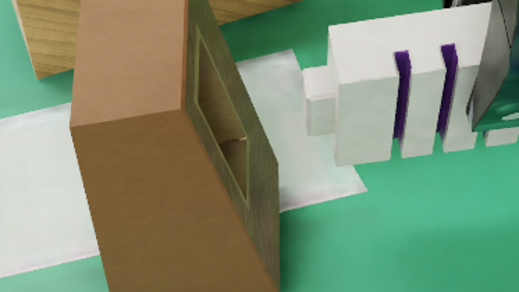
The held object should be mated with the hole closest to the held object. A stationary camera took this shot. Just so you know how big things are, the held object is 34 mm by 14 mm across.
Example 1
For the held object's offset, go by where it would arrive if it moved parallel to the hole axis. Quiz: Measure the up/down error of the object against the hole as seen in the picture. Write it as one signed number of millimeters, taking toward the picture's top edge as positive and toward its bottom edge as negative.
+1.1 mm

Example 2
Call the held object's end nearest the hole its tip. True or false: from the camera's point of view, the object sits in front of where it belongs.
False

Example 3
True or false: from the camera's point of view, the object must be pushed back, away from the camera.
False

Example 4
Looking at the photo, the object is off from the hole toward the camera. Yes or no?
No

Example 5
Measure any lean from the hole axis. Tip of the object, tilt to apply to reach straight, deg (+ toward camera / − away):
-13.4°
